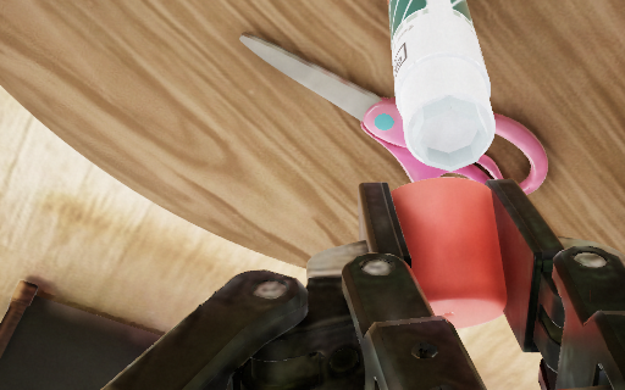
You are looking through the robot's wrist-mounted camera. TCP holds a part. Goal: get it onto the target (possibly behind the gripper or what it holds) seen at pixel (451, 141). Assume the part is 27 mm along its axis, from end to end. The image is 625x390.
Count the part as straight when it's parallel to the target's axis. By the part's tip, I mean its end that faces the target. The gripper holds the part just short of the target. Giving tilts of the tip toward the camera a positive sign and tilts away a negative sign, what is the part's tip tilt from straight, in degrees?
+26°
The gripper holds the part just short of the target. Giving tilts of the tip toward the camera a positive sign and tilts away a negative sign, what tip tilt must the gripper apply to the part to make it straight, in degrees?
-26°
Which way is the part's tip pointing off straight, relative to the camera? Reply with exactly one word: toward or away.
toward
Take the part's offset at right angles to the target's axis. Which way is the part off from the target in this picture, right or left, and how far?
Left, 6.0 mm
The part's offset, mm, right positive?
-6.0 mm
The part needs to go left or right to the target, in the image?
Right
